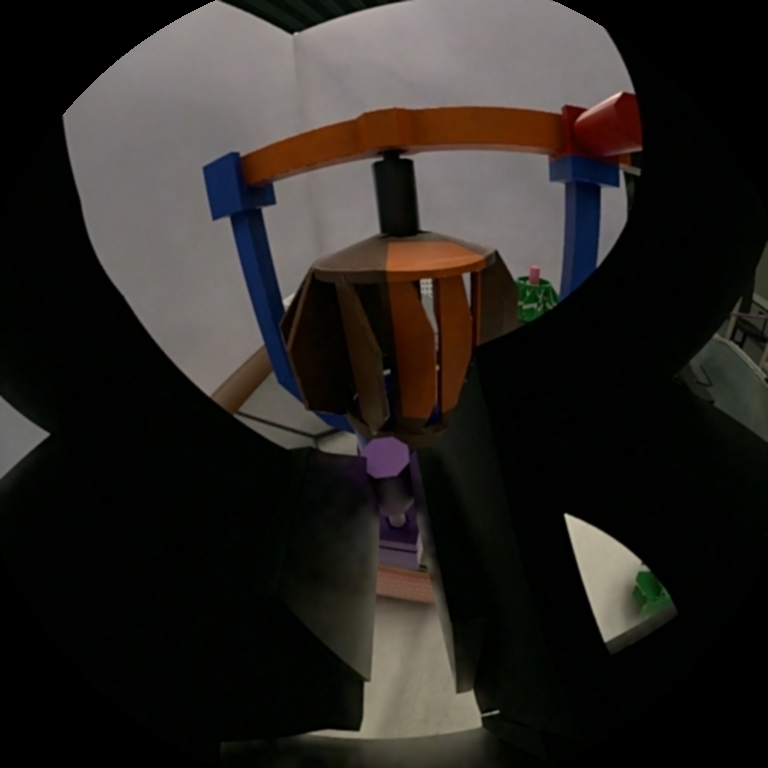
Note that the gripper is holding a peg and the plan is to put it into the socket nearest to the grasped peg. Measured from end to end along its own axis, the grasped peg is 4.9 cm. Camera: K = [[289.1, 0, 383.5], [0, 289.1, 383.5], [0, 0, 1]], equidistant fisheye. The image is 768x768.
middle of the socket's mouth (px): (397, 521)
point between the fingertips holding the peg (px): (386, 455)
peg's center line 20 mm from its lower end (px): (393, 502)
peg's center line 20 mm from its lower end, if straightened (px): (394, 499)
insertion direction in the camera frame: [0.11, 0.81, 0.57]

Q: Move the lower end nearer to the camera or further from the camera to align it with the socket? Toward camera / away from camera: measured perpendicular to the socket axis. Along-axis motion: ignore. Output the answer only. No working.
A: further

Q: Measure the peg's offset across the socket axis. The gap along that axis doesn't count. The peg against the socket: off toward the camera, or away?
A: toward the camera
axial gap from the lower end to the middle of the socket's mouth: 1.7 mm
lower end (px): (398, 523)

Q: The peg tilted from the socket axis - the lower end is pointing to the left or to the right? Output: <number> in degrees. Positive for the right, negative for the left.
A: 0.9

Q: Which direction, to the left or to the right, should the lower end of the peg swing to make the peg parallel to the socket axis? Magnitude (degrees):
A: 0.9° left
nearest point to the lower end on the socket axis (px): (397, 519)
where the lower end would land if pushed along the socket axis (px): (398, 525)

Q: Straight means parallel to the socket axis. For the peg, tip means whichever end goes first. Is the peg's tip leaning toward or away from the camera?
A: It's leaning away from the camera.
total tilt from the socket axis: 4.4°
